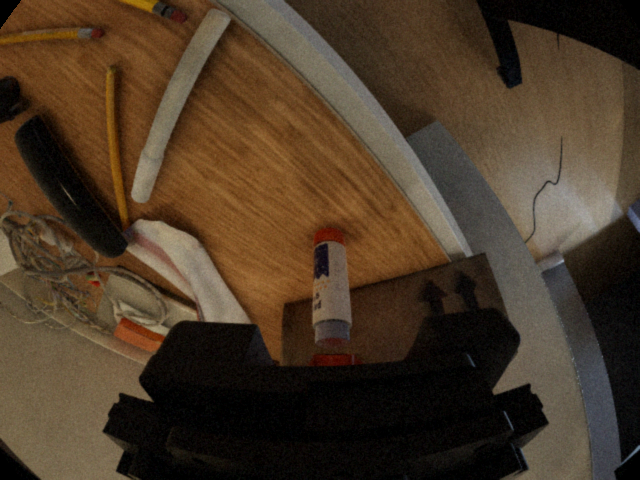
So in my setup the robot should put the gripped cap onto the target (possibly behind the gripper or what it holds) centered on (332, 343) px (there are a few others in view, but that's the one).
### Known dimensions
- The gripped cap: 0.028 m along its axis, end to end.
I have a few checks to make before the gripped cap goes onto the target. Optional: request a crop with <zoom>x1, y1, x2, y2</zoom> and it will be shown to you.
<zoom>280, 290, 380, 390</zoom>
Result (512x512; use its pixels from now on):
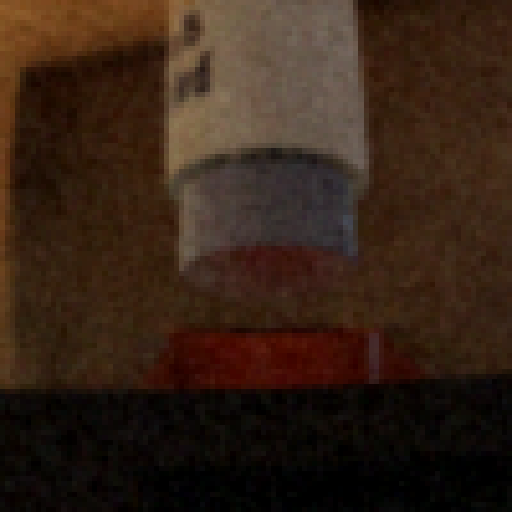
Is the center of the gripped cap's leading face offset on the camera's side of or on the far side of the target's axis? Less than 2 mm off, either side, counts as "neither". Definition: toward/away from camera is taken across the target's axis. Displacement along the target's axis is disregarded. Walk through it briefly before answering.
Leading end at (274, 330), target at (270, 274)
Gap along the axis ≈ 7.3 mm
Pushed straight on, it lands at (274, 274)
Its miss has a component of 0.2 px away from the camera
Scale that way ≈ 2.57 px/mm
Offset = 0.2 / 2.57 = 0.1 mm
Final answer: neither
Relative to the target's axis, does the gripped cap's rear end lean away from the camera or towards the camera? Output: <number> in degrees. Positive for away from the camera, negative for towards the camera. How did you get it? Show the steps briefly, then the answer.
If it were straight, the gripped cap would be seen about 73° from end-on
It's seen about 92° from end-on
Its rear end leans 92 - 73 = 19° away from the camera, so its leading end points towards the camera
Final answer: 19
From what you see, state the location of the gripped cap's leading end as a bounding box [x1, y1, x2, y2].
[163, 325, 385, 334]
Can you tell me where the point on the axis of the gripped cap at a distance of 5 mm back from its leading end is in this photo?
(275, 370)
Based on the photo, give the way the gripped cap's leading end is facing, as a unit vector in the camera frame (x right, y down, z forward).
[0.00, -0.92, 0.39]
